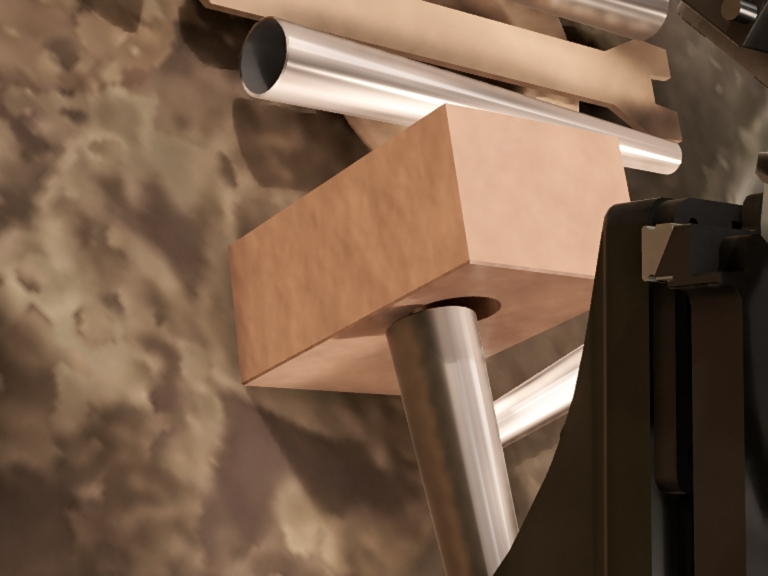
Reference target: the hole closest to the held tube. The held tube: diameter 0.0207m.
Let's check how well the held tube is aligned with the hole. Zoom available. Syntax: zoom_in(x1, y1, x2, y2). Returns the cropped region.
zoom_in(240, 116, 700, 576)
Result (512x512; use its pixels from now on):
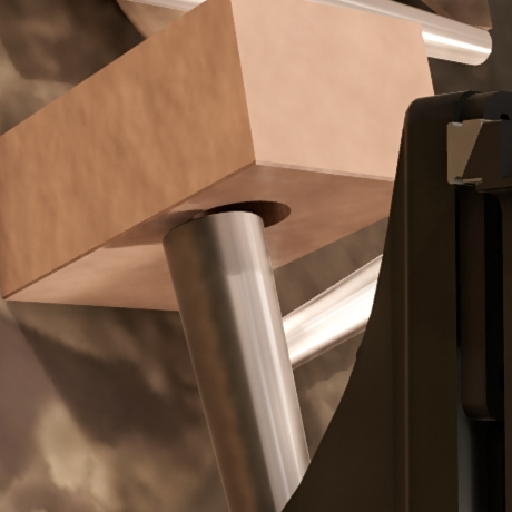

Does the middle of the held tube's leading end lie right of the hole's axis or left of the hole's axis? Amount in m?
0.0056 m left

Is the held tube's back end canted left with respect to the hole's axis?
No

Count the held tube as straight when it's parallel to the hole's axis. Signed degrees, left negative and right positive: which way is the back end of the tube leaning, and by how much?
+4°

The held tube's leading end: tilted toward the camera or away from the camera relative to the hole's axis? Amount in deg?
1 deg away

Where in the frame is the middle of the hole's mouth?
(238, 218)

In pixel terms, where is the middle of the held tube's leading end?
(211, 230)

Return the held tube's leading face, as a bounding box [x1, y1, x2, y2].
[161, 210, 262, 248]

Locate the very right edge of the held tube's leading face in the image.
(262, 219)

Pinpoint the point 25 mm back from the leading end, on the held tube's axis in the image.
(238, 347)

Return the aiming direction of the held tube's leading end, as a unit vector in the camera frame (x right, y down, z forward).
[-0.20, -0.92, 0.33]

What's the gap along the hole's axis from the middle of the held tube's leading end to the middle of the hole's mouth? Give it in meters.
0.0015 m

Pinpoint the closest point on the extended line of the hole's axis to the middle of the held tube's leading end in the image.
(239, 225)

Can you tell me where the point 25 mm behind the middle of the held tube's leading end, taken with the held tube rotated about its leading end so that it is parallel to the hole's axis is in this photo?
(229, 349)
